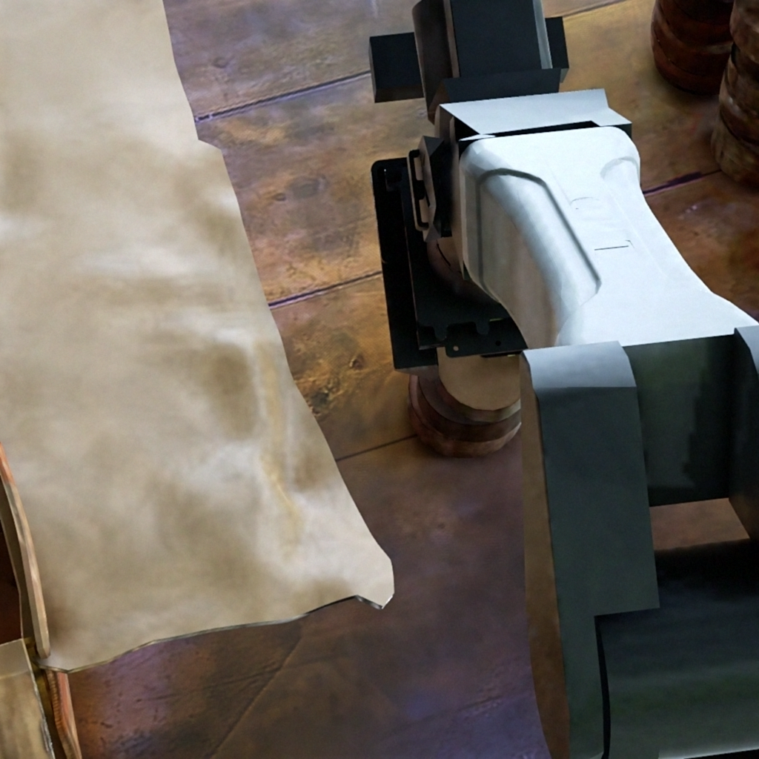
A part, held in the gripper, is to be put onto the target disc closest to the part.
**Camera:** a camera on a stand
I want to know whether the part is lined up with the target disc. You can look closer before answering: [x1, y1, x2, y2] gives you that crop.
[410, 250, 630, 470]
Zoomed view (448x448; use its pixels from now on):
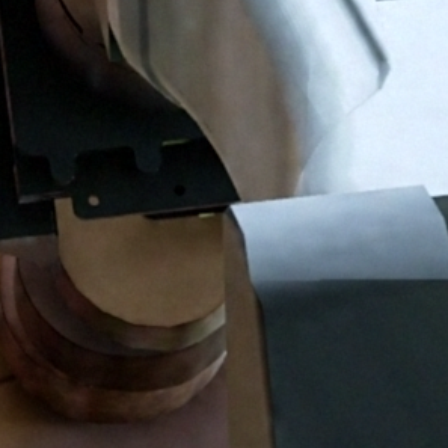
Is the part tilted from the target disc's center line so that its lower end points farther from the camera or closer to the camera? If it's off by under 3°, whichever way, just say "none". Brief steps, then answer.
Lower end at (149, 250)
10 mm back along its center line: (151, 235)
If it were straight, that would be at (151, 229)
The difference has a component of 6.0 px closer to the camera
At about 3.29 px/mm, that's 6.0 / 3.29 = 1.8 mm
Its top leans asin(1.8 / 10) = 10° that way, so its lower end points farther from the camera
=> farther
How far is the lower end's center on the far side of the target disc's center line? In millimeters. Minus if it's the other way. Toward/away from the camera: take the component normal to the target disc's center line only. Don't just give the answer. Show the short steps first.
Lower end at (149, 250), target disc at (130, 246)
Gap along the axis ≈ 7.1 mm
Pushed straight on, it lands at (147, 264)
Its miss has a component of 16.4 px closer to the camera
Scale that way ≈ 3.25 px/mm
Offset = 16.4 / 3.25 = 5.0 mm
=> -5.0
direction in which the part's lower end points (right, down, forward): [0.00, 0.37, 0.93]
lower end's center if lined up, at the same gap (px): (132, 231)
